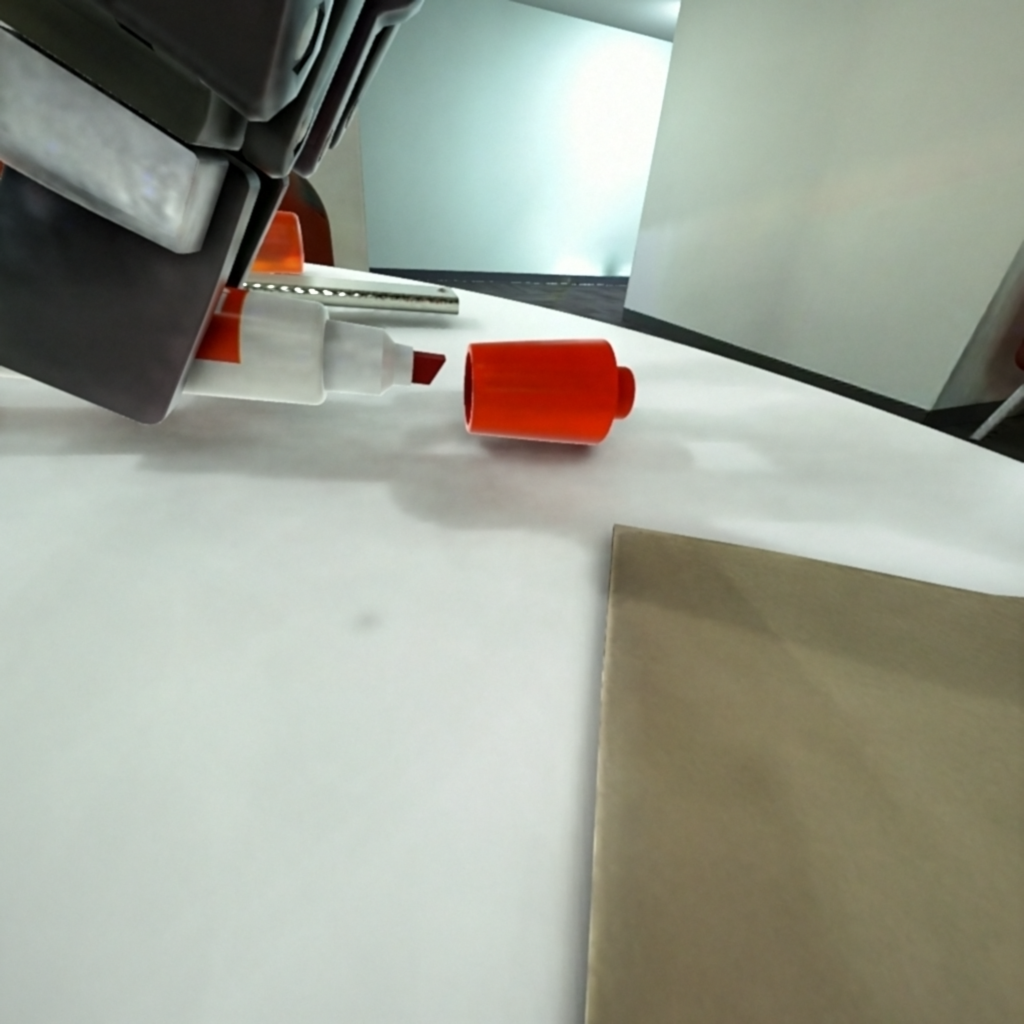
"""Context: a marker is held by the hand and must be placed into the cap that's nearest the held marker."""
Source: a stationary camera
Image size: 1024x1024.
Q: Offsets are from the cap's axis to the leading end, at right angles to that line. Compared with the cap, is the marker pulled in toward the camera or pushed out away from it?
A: Pushed out
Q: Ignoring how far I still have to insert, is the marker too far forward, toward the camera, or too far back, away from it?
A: It's too far back.
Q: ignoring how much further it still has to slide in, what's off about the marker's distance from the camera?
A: it's too far
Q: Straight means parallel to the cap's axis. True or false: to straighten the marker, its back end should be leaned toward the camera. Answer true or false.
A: false
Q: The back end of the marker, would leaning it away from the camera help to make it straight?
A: Yes
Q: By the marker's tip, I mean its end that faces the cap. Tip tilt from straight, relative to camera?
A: 2.6° away from the camera.
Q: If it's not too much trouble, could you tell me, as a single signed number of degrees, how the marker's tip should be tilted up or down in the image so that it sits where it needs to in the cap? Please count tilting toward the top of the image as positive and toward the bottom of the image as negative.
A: +4.8°
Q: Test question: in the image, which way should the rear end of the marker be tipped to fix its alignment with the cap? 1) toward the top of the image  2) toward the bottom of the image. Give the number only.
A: 2
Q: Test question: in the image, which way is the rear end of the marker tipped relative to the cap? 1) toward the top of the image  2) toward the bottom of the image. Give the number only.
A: 1
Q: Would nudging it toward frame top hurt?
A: Yes
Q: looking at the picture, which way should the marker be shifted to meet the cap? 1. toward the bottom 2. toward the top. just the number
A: 1
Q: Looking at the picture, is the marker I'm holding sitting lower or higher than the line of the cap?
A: higher
